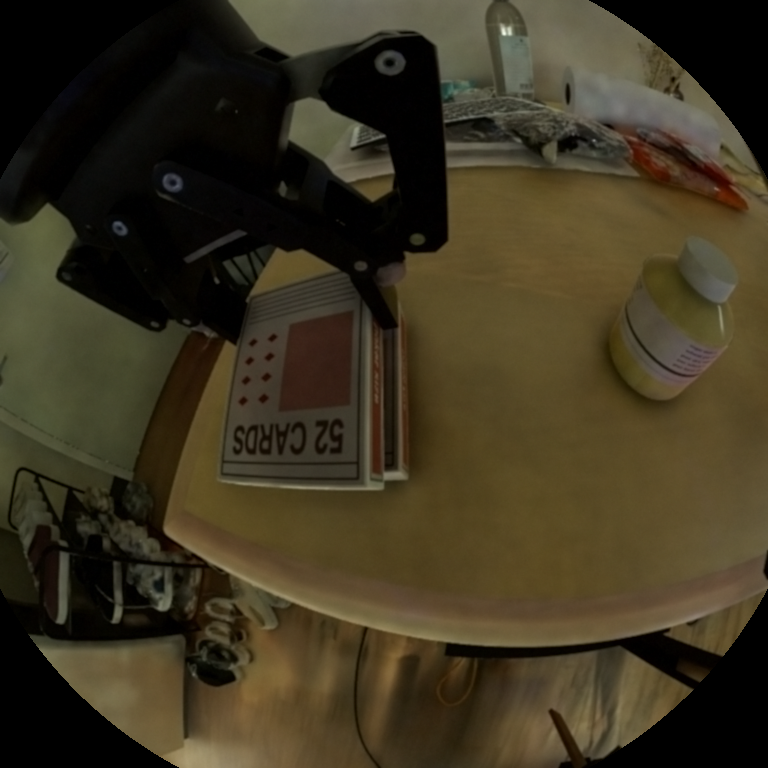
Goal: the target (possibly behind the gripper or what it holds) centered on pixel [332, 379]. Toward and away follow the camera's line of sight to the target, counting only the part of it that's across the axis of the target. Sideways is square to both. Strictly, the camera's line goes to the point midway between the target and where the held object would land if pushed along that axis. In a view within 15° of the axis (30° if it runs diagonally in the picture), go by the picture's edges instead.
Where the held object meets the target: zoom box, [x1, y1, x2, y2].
[100, 210, 480, 590]
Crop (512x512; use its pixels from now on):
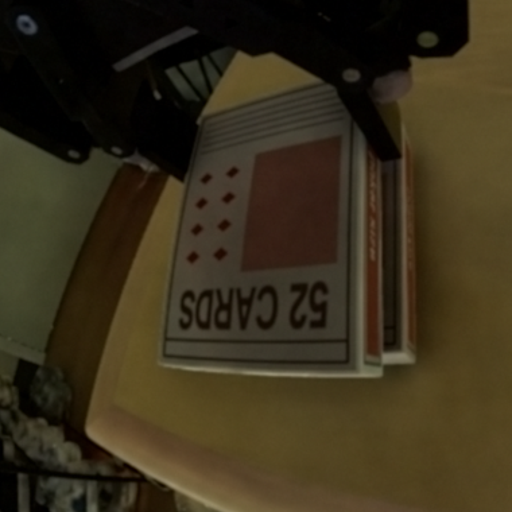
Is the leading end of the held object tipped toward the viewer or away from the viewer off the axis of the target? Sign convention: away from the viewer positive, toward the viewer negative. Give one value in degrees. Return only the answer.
4
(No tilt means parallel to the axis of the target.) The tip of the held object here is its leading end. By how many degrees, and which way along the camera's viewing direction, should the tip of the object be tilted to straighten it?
4° toward the camera
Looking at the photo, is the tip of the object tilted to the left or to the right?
To the right.
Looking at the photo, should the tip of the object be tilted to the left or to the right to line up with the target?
To the left.
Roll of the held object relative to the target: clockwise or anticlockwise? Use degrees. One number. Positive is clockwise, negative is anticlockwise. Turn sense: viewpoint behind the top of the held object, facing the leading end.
0
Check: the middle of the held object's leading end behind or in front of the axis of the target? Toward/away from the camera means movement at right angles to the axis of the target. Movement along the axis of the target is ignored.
in front
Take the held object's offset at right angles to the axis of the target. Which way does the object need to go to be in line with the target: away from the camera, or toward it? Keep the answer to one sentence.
It needs to go away from the camera.
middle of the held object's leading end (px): (284, 233)
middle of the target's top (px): (313, 228)
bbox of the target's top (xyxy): [218, 119, 406, 354]
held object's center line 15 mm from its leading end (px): (260, 215)
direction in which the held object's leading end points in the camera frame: [0.28, 0.35, 0.89]
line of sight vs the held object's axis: 37°
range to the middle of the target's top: 14.4 cm
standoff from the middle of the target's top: 12.8 mm
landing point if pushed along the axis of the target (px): (301, 250)
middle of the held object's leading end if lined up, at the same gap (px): (299, 210)
